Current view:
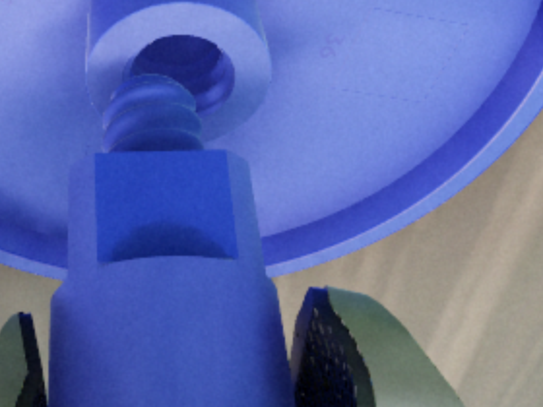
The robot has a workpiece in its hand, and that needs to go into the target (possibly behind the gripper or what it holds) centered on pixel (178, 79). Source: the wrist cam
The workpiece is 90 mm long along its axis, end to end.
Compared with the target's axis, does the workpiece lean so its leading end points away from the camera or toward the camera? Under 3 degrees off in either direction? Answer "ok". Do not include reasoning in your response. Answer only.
toward
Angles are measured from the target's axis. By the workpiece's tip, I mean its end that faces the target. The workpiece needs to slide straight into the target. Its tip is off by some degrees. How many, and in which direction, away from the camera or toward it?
14 degrees, toward the camera.
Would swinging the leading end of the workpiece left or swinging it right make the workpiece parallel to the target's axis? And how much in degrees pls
0 degrees
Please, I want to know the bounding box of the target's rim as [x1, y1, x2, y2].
[123, 34, 234, 120]
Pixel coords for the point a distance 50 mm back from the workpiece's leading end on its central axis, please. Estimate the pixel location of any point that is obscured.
(163, 307)
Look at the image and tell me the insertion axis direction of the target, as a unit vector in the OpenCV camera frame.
[0.00, -0.65, 0.76]
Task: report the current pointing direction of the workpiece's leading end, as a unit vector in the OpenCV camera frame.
[-0.03, -0.81, 0.58]
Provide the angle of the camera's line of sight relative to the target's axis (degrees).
39 degrees
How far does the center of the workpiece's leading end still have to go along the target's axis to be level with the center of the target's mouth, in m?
0.005 m
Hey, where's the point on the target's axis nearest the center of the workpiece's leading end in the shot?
(180, 94)
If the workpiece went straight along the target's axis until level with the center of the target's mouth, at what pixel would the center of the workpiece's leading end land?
(148, 80)
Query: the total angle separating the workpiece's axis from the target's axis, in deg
14 degrees
